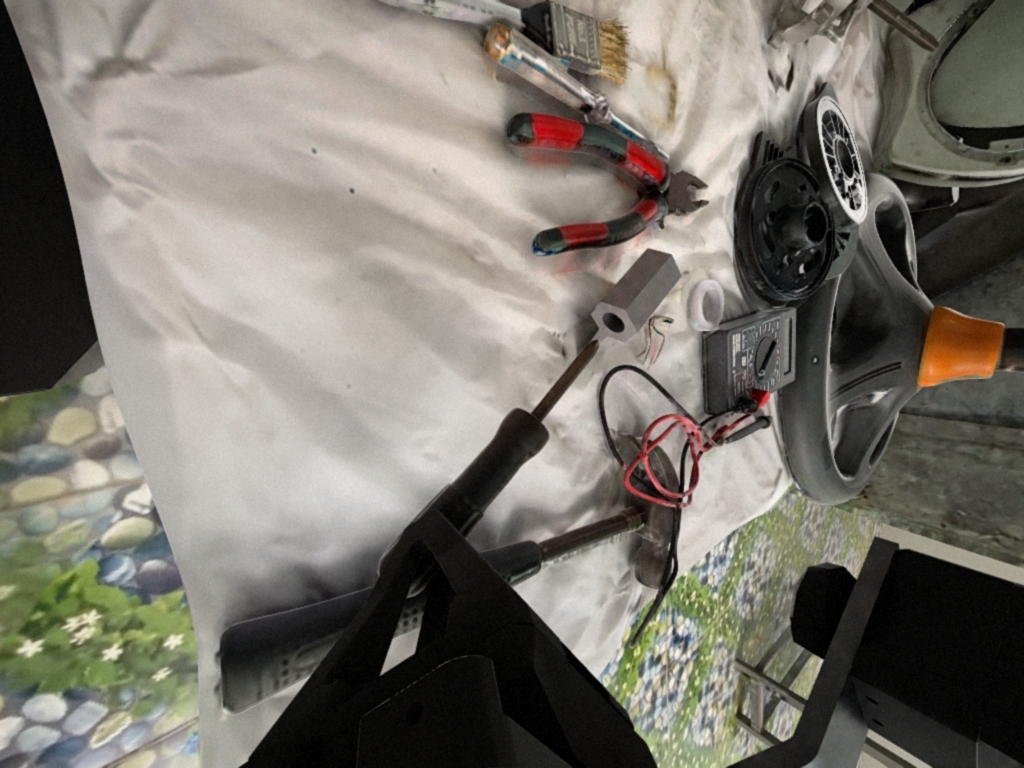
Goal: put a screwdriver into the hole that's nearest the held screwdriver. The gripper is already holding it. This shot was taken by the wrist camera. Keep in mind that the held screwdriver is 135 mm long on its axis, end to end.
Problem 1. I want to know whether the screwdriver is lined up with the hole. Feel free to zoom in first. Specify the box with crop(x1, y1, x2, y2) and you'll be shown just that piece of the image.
crop(540, 290, 650, 400)
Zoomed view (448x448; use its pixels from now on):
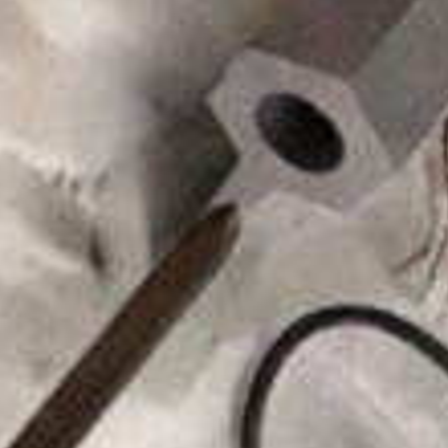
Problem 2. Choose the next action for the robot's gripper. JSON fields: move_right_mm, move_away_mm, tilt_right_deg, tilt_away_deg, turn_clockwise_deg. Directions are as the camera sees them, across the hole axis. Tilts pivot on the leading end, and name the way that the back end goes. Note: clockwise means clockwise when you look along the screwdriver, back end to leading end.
{"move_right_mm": 0.1, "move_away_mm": 3.8, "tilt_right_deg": 0, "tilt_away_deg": -4, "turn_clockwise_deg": 0}
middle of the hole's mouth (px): [298, 133]
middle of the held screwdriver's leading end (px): [237, 205]
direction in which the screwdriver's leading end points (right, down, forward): [0.64, -0.71, 0.30]
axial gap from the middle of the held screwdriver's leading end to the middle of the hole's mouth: 16 mm
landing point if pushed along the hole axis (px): [310, 117]
